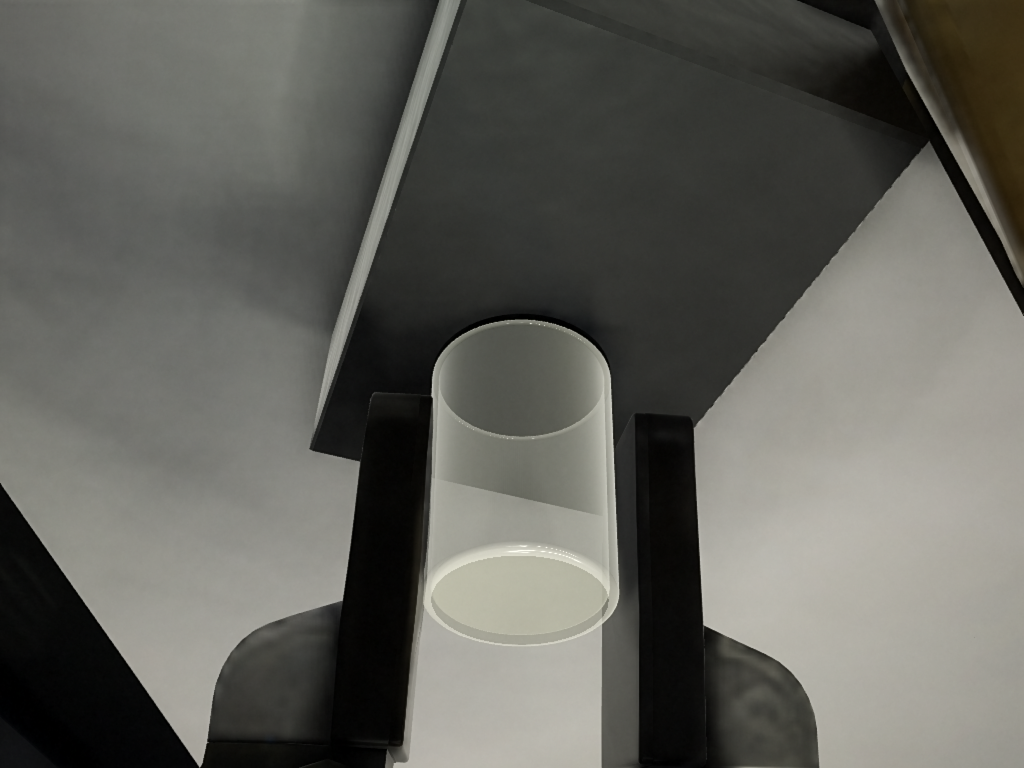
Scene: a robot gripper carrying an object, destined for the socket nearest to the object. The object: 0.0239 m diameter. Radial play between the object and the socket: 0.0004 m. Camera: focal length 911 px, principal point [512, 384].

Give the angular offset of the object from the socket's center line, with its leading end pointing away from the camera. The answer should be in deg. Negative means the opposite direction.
0

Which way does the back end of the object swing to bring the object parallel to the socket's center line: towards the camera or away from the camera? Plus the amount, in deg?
0°

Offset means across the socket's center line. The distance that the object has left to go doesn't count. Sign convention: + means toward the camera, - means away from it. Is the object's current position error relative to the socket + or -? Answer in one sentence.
The error is +.

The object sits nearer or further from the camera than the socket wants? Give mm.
Nearer, 2.3 mm.

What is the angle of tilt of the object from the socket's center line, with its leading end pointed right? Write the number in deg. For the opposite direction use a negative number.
0
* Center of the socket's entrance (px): [521, 378]
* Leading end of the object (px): [521, 383]
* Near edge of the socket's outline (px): [521, 313]
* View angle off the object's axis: 47°
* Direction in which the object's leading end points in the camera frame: [0.01, -0.73, 0.68]
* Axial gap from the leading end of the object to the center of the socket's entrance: 0.0029 m
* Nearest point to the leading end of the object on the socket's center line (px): [521, 394]
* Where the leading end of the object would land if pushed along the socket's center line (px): [521, 367]
